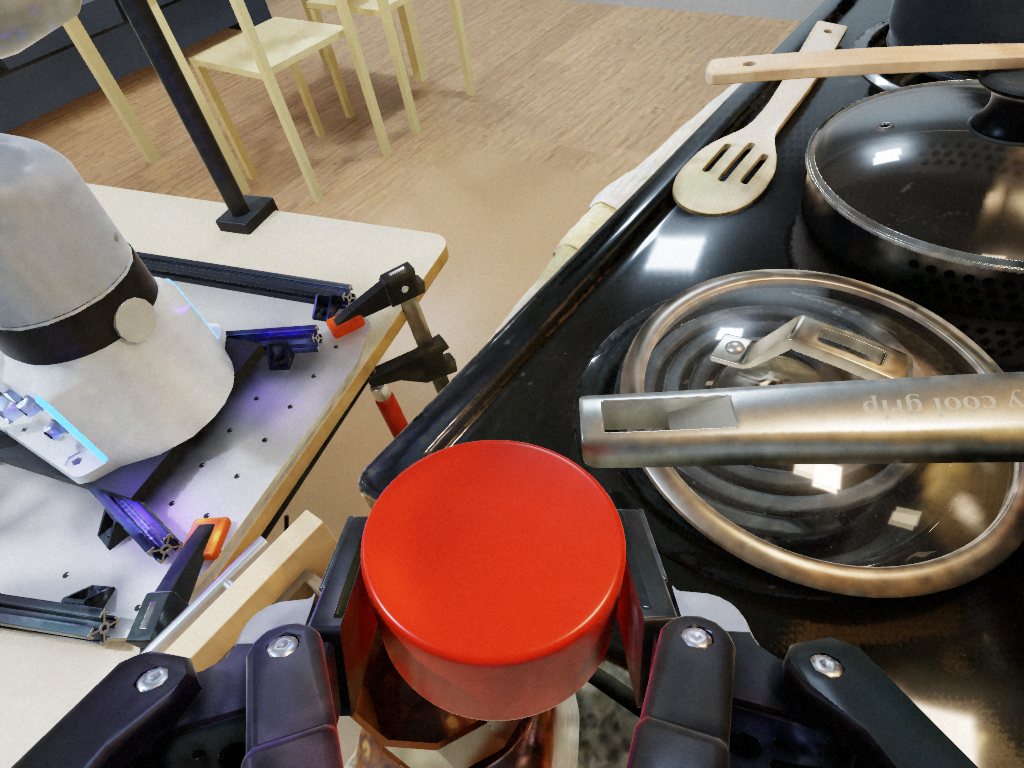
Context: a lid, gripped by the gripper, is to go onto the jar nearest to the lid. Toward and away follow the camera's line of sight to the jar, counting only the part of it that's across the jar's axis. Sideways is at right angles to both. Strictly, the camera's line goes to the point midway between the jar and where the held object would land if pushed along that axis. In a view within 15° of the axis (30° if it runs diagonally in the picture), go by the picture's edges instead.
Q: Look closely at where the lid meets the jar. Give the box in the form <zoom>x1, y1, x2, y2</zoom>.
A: <zoom>190, 168, 790, 768</zoom>
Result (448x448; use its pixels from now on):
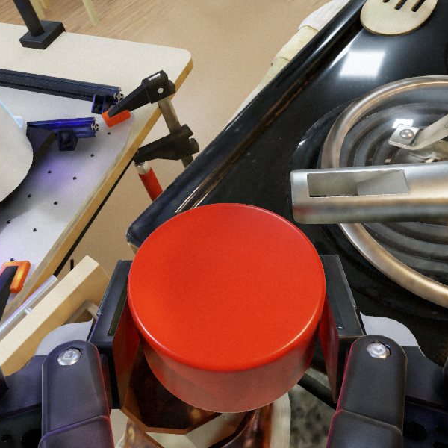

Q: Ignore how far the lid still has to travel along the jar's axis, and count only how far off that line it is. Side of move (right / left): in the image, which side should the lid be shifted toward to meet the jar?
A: Left

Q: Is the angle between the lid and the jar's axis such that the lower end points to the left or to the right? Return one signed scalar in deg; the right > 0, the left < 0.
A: -9

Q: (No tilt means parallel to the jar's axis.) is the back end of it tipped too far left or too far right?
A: right

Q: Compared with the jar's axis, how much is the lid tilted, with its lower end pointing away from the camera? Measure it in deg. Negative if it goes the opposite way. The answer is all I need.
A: -1
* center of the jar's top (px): [178, 354]
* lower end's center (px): [229, 323]
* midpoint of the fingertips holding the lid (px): [229, 276]
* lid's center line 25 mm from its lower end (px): [226, 280]
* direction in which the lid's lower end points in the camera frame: [0.01, 0.73, 0.68]
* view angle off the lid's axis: 28°

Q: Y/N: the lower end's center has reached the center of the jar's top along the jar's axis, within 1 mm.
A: no
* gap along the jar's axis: 15 mm
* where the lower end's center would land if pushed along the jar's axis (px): [236, 341]
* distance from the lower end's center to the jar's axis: 20 mm
